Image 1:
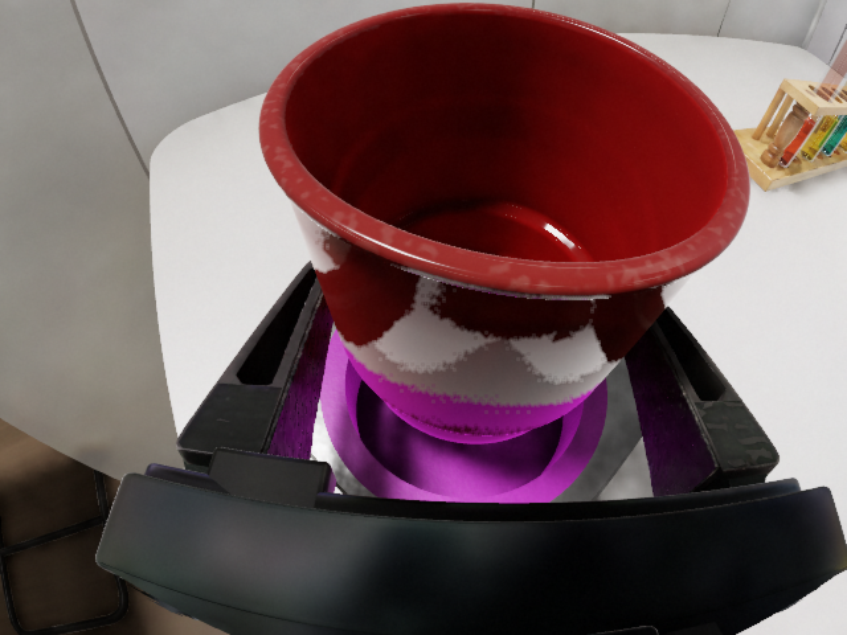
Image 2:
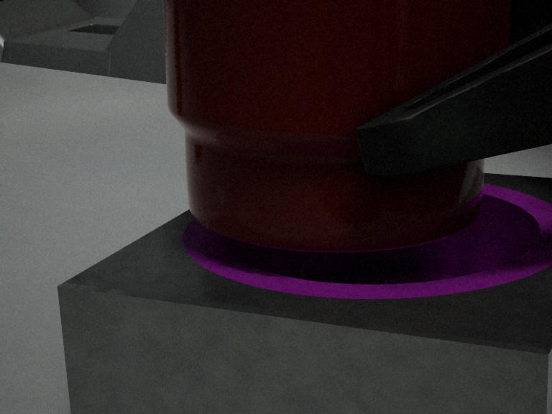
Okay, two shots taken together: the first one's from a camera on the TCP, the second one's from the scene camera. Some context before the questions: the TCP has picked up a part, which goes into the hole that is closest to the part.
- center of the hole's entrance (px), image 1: (467, 376)
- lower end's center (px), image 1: (472, 338)
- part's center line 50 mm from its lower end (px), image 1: (492, 232)
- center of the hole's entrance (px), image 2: (376, 226)
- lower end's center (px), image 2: (333, 208)
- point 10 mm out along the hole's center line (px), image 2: (375, 186)
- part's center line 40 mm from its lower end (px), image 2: (335, 39)
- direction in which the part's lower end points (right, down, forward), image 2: [0.01, 0.96, 0.28]
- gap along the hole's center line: 5.7 mm
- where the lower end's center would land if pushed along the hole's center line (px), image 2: (334, 231)
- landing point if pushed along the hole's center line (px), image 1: (470, 347)
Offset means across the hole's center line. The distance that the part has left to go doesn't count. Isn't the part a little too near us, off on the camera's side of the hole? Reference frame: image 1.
No
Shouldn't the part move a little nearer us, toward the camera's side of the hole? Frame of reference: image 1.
Yes
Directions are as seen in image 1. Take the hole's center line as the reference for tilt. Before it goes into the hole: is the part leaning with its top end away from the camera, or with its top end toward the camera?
toward
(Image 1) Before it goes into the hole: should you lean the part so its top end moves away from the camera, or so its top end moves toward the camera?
away
